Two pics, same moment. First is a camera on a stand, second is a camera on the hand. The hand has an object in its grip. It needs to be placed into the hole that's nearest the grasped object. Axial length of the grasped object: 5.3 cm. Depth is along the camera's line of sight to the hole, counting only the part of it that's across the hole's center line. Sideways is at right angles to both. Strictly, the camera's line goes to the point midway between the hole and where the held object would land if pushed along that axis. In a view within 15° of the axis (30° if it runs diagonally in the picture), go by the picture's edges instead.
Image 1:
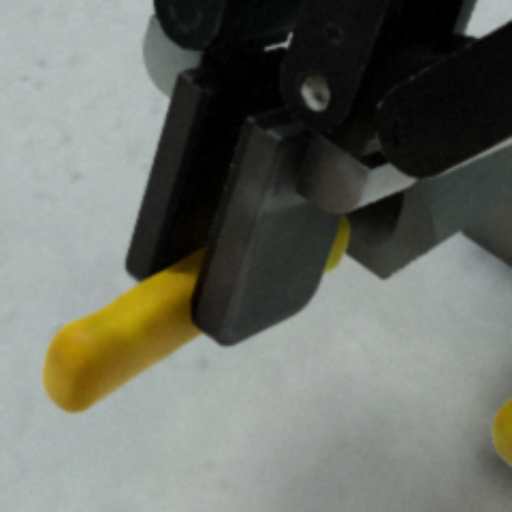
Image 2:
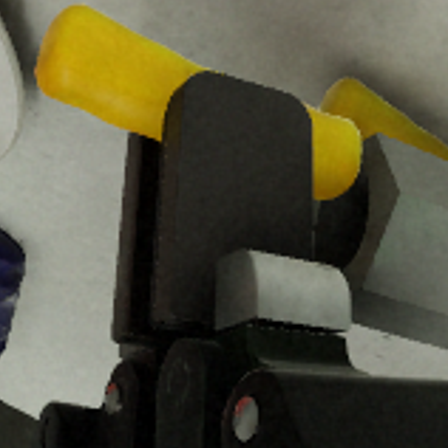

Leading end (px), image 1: [330, 226]
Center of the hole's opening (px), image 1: [364, 193]
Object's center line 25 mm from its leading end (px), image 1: [216, 289]
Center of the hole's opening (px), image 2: [340, 220]
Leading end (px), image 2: [347, 164]
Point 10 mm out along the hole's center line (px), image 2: [289, 202]
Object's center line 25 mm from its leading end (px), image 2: [216, 111]
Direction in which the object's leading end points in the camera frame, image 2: [0.85, 0.39, 0.34]
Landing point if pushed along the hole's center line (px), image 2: [357, 168]
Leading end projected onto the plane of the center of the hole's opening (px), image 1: [338, 222]

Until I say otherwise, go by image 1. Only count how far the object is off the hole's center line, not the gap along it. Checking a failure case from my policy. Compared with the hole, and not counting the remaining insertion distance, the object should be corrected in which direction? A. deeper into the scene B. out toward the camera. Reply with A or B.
B

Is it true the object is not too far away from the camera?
No

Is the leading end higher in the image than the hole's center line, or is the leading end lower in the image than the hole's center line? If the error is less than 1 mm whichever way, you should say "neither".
Lower

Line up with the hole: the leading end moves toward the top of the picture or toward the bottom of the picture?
Up

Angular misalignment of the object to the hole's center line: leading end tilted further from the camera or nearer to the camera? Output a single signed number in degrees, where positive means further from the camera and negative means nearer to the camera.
0
